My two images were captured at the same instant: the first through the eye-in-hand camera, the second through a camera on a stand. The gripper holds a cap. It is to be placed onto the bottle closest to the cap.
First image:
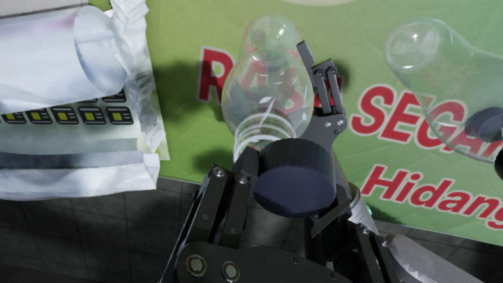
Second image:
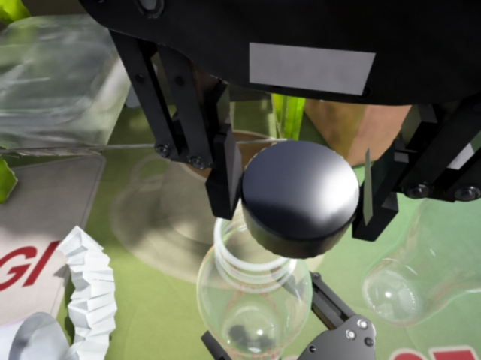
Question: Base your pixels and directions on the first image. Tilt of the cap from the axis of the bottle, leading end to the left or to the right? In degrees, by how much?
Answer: Right, 4°
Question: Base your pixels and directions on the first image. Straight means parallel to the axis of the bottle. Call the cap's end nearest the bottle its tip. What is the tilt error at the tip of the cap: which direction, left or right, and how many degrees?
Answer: Right, 4°
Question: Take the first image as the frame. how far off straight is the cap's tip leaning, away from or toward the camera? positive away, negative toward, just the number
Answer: -6°
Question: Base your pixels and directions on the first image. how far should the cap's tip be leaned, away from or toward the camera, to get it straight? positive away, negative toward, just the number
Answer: +6°
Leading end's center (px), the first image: [293, 167]
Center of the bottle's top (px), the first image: [263, 161]
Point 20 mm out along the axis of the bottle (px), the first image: [261, 188]
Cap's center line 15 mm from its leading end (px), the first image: [292, 189]
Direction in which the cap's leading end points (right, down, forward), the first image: [0.15, -0.66, 0.74]
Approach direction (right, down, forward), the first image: [0.08, -0.58, 0.81]
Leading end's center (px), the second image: [294, 207]
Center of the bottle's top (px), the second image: [256, 227]
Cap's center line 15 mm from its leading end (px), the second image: [298, 188]
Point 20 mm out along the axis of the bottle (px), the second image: [256, 197]
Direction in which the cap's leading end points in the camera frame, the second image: [0.07, 0.54, 0.84]
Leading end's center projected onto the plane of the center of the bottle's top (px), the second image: [292, 215]
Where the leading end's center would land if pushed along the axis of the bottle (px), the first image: [293, 160]
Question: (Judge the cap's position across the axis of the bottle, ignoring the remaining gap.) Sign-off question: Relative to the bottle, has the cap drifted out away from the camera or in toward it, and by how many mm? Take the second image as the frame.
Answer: Out away from the camera, 8.2 mm
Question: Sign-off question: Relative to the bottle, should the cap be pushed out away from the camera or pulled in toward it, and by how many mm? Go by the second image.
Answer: In toward the camera, 8.2 mm
